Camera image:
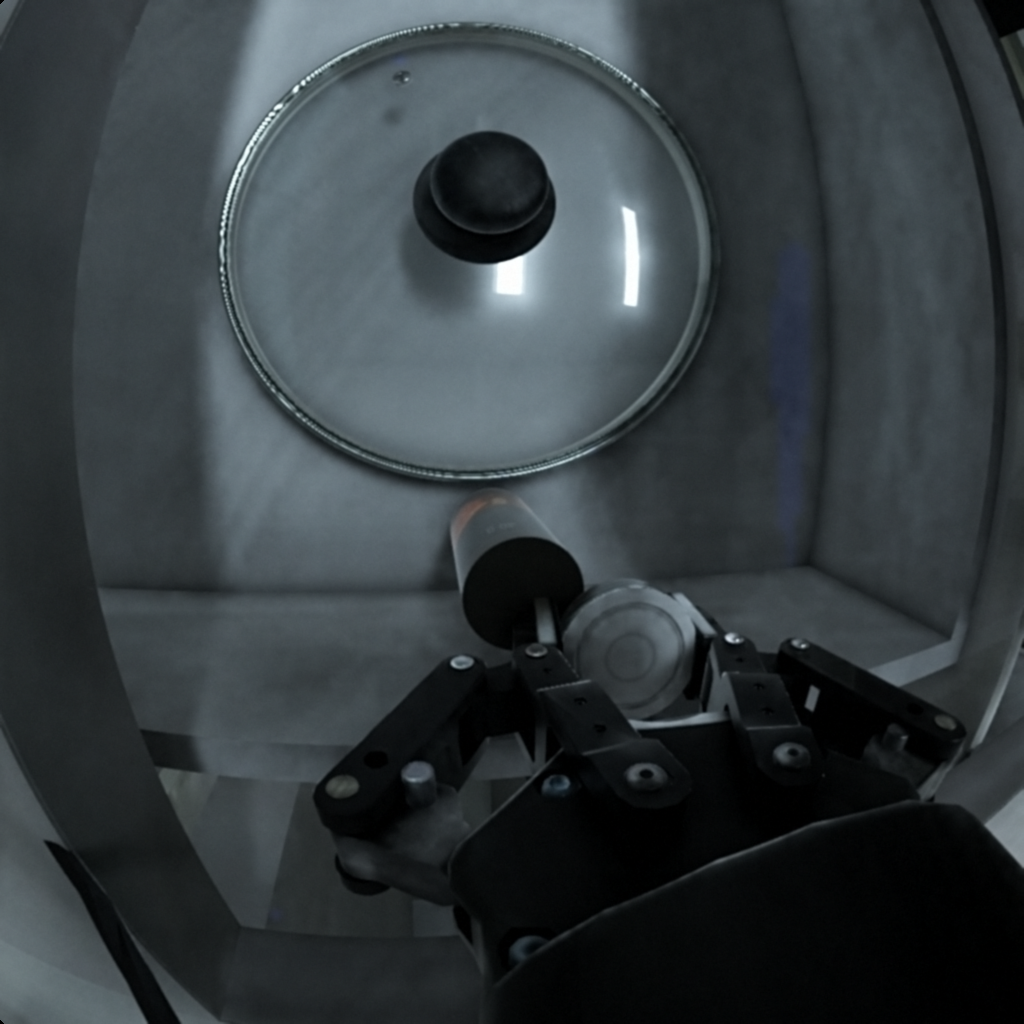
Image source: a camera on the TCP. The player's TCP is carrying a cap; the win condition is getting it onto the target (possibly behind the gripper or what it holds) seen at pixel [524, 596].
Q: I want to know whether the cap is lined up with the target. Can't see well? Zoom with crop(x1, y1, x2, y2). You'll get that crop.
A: crop(360, 390, 810, 840)
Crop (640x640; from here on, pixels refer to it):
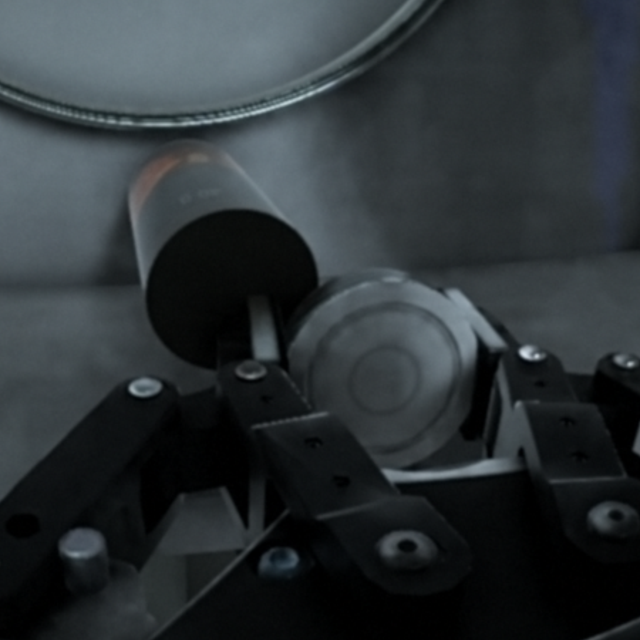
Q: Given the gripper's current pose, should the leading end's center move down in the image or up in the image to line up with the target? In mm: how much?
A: Up, 8.8 mm
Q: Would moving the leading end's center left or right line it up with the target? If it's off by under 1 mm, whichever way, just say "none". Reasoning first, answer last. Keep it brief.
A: Leading end at [370, 361], target at [234, 293]
Gap along the axis ≈ 21.6 mm
Pushed straight on, it lands at [338, 319]
Its miss has a component of 106.2 px right
Scale that way ≈ 4.17 px/mm
Offset = 106.2 / 4.17 = 25.5 mm
Answer: Left
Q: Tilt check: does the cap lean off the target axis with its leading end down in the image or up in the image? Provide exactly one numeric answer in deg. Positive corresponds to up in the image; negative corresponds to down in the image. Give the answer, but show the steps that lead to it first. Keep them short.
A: Leading end at [370, 361]
10 mm back along its center line: [381, 376]
If it were straight, that would be at [387, 383]
The difference has a component of 7.4 px up in the image
At about 4.33 px/mm, that's 7.4 / 4.33 = 1.7 mm
Its rear end leans asin(1.7 / 10) = 10° that way, so its leading end points down in the image
Answer: -10
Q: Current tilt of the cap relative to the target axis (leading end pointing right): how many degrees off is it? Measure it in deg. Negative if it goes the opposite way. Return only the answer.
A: 8
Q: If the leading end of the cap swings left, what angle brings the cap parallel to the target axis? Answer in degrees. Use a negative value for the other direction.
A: 8
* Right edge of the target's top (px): [319, 287]
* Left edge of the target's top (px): [144, 298]
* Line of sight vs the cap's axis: 23°
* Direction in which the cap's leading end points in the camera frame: [-0.02, -0.06, 1.00]
